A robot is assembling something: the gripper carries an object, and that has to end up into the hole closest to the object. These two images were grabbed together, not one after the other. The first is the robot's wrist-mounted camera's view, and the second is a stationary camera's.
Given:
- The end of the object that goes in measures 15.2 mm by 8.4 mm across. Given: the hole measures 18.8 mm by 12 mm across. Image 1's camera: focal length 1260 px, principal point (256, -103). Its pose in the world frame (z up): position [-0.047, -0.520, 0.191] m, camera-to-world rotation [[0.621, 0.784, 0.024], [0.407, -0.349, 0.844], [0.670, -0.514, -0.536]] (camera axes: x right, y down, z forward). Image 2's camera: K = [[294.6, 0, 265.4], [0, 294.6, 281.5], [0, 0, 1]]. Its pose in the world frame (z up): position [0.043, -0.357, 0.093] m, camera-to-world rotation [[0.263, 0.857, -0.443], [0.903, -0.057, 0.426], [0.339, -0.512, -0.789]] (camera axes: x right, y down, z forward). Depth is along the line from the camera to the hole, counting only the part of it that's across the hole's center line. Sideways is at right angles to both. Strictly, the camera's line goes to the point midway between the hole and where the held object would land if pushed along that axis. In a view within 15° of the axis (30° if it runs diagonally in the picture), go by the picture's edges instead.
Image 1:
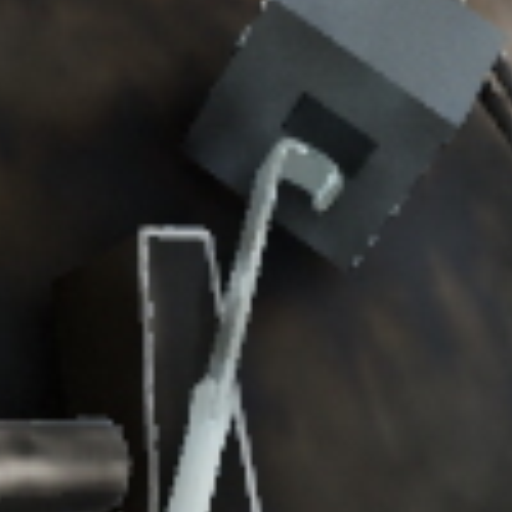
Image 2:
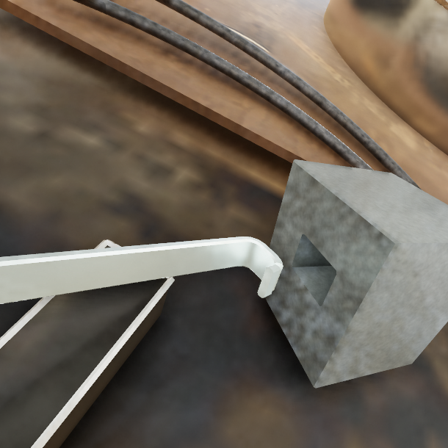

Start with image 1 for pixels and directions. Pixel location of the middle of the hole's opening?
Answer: (328, 136)
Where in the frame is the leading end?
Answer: (303, 162)
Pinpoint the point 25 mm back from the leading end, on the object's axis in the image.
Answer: (285, 247)
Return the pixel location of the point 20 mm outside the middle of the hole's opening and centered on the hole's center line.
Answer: (291, 188)
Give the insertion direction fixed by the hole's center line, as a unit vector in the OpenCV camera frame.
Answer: [0.41, -0.35, 0.84]
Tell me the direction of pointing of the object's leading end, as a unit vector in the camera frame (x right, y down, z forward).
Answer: [0.16, -0.43, 0.89]
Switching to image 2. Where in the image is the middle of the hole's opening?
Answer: (311, 268)
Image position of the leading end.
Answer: (268, 263)
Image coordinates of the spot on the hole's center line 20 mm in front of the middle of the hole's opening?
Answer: (244, 271)
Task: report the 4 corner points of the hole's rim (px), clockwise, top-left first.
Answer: (302, 232), (337, 272), (320, 307), (291, 266)
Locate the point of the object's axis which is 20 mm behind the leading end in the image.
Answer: (197, 275)
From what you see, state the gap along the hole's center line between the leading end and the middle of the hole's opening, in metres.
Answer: 0.0132
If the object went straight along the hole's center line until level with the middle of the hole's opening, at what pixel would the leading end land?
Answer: (311, 262)
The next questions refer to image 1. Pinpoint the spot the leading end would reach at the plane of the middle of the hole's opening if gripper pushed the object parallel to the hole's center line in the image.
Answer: (327, 128)
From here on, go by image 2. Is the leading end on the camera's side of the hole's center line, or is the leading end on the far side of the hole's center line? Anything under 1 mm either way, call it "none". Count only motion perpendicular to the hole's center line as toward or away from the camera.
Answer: none
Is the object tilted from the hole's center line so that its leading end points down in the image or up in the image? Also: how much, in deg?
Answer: 5.9 deg up
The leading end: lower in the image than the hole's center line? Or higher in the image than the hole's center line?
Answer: Higher
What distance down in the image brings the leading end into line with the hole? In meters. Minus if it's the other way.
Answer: 0.0019
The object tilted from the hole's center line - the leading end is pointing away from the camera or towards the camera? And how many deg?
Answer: 14.1 deg away
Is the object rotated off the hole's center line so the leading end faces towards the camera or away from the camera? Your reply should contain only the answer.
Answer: Away
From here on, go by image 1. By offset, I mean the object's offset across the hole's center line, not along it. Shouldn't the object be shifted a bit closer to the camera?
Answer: No
